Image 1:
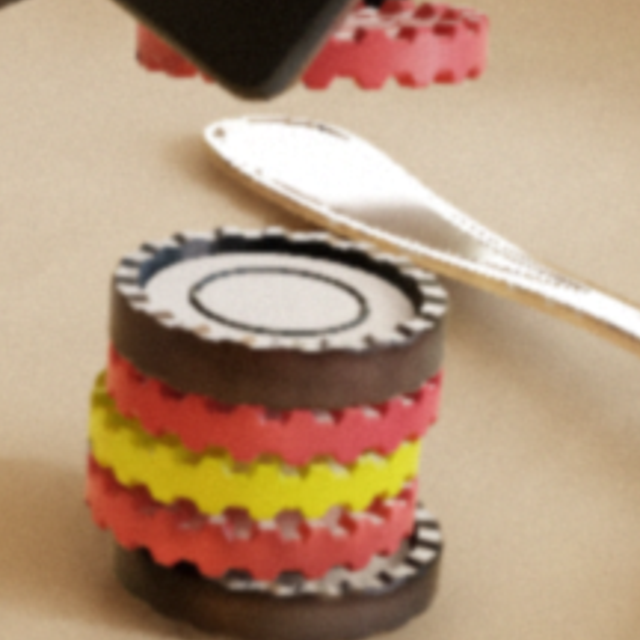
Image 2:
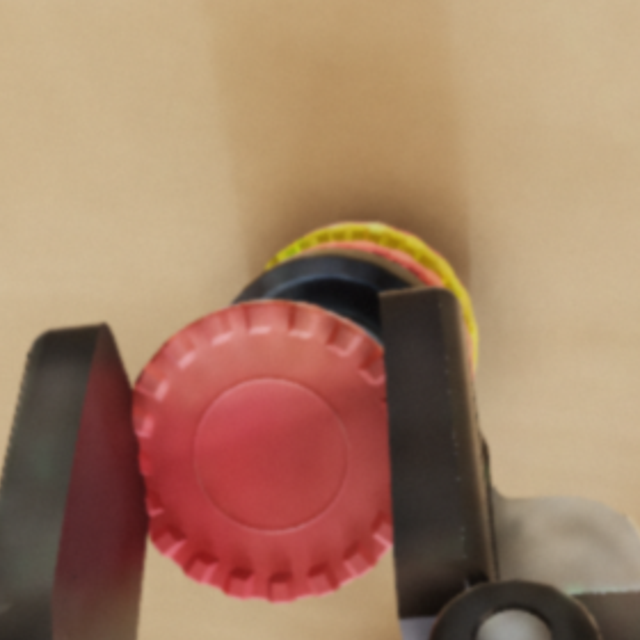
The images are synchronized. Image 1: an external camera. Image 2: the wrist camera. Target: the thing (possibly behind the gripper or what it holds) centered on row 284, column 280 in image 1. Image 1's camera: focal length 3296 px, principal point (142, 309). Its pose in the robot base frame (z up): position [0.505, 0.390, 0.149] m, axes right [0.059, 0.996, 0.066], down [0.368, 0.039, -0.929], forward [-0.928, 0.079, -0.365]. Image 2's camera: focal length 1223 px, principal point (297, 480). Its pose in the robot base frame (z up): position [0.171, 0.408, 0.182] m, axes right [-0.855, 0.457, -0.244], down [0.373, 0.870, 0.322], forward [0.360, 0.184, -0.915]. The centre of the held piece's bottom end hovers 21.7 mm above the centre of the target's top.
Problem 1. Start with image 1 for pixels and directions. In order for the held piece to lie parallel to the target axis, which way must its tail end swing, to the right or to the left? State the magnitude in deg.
Right, 3°
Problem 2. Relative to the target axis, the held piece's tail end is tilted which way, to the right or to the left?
Left
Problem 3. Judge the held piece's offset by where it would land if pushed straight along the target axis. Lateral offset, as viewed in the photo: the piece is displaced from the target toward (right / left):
Right
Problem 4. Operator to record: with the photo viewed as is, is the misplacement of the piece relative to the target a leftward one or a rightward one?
Rightward
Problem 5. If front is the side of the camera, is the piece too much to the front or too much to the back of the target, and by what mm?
Too much to the front, 1.5 mm.
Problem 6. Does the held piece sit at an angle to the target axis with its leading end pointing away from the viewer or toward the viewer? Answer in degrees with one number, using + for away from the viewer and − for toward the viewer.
-10
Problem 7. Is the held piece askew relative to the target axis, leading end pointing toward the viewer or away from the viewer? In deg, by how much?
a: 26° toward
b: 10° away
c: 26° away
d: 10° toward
d
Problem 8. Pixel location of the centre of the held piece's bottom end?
(310, 68)
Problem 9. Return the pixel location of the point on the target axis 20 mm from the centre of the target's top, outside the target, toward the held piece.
(298, 80)
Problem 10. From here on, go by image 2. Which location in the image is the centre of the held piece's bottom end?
(275, 448)
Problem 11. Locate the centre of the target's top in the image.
(329, 384)
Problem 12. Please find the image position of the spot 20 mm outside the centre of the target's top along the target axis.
(288, 430)
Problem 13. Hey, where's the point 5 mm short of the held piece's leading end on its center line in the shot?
(269, 457)
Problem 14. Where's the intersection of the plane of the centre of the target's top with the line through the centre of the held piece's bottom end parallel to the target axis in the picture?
(320, 395)
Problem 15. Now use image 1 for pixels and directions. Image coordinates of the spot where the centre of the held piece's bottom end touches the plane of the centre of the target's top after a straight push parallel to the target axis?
(291, 291)
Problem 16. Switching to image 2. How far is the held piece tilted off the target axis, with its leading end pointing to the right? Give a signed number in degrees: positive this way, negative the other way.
-8
